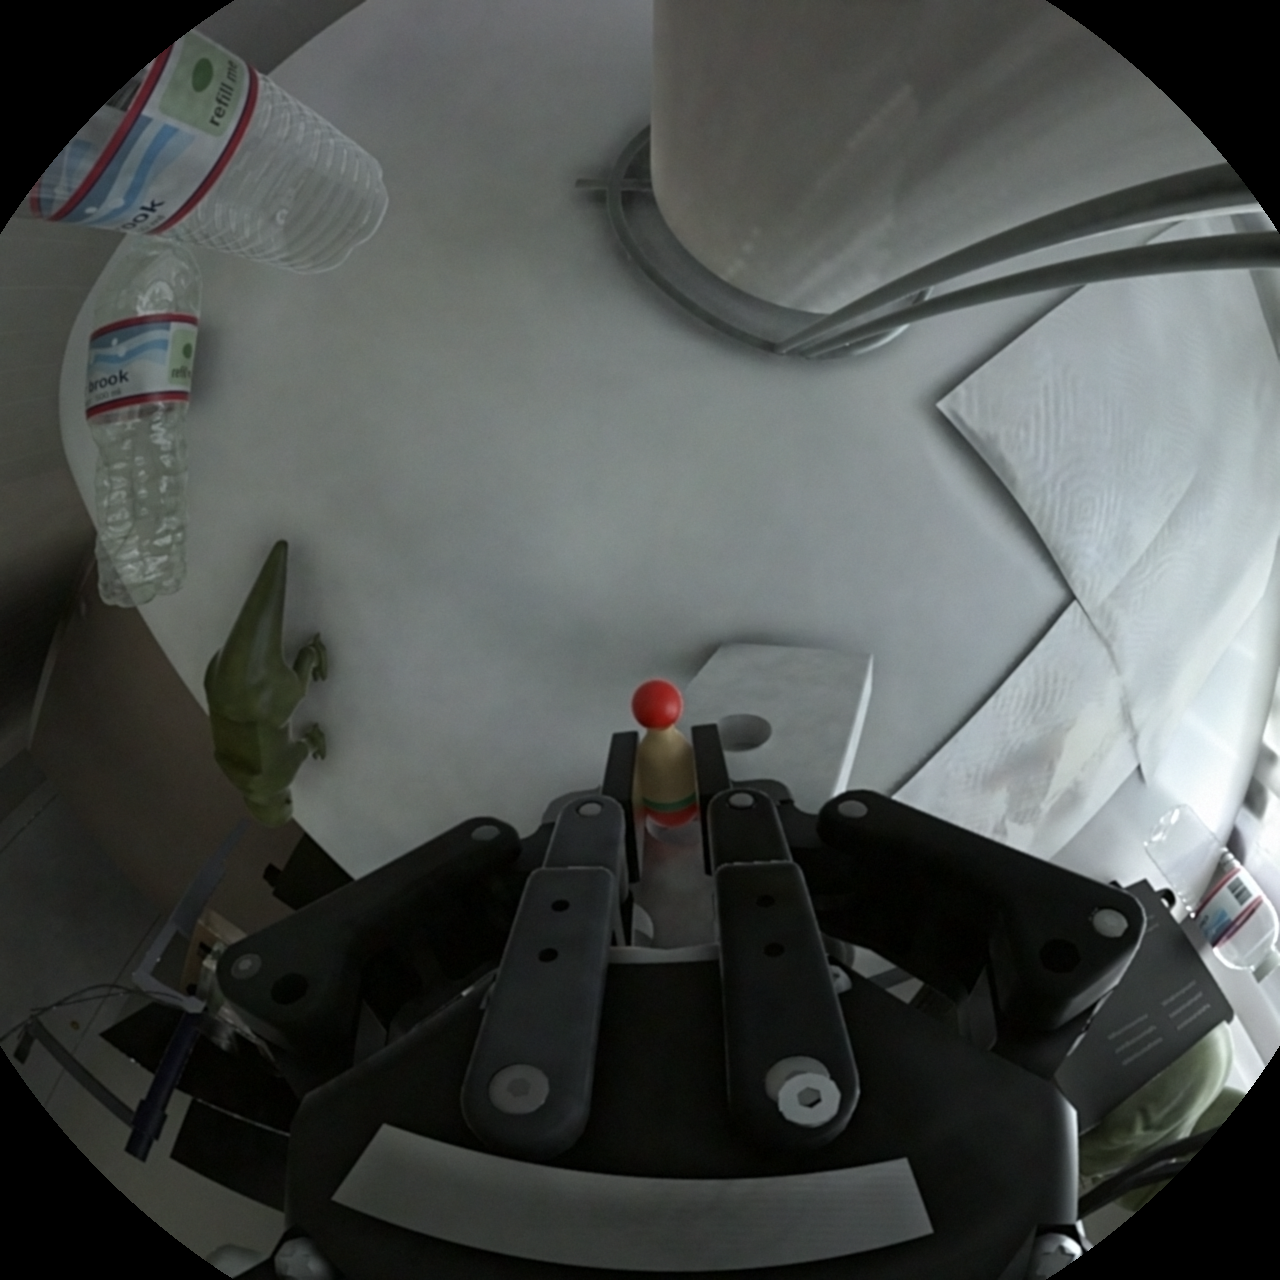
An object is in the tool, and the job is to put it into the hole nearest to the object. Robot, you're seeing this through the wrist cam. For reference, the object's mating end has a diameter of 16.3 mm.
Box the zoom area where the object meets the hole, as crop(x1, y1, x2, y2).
crop(550, 630, 820, 900)
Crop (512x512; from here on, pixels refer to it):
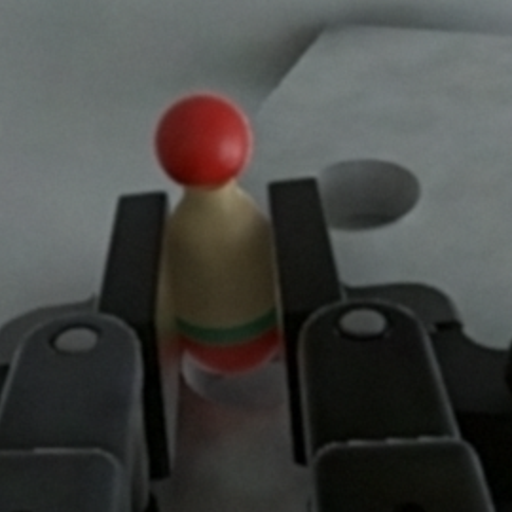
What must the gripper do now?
Shift the object 2.9 mm to the right. Then slide it straight in.
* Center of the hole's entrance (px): (257, 354)
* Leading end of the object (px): (234, 346)
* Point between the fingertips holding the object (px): (224, 244)
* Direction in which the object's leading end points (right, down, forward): [0.15, 0.90, 0.41]
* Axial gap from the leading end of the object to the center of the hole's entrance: 0.8 mm
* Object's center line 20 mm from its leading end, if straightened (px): (215, 232)
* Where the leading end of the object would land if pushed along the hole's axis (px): (235, 350)
